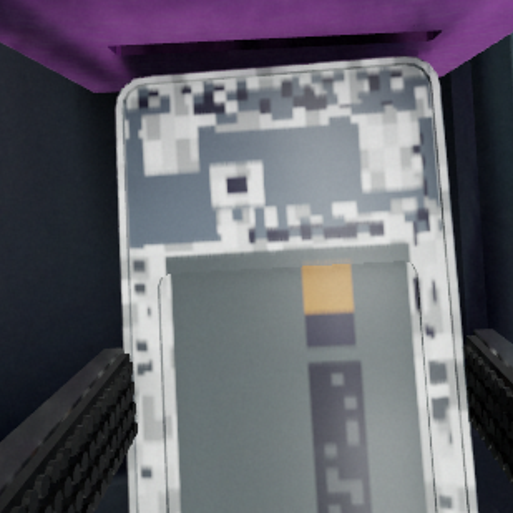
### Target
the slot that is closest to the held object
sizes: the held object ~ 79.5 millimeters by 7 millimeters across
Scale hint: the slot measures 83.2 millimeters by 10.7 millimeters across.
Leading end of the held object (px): [273, 69]
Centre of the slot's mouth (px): [274, 43]
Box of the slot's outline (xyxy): [106, 30, 443, 55]
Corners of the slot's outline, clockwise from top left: [106, 46], [443, 30], [431, 41], [117, 55]
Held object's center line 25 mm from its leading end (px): [279, 168]
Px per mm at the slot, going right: 3.9
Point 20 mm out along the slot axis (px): [278, 121]

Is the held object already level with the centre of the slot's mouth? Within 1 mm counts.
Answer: No
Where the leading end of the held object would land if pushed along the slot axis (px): [271, 40]
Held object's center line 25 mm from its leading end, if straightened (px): [277, 169]
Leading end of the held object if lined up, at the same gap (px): [275, 71]

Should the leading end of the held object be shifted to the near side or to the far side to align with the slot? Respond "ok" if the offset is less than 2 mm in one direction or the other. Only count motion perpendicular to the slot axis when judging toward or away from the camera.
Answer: Far side

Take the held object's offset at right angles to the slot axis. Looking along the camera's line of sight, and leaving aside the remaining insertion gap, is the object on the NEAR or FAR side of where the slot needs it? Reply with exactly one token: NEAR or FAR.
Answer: NEAR

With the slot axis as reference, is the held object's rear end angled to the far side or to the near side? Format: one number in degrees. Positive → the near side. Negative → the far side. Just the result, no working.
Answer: 5

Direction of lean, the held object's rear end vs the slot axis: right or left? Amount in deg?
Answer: Right, 1°

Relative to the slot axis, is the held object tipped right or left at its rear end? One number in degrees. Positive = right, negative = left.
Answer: 1

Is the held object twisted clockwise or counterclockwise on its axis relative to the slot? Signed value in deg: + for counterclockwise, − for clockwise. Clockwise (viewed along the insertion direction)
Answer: 4
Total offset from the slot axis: 3 mm
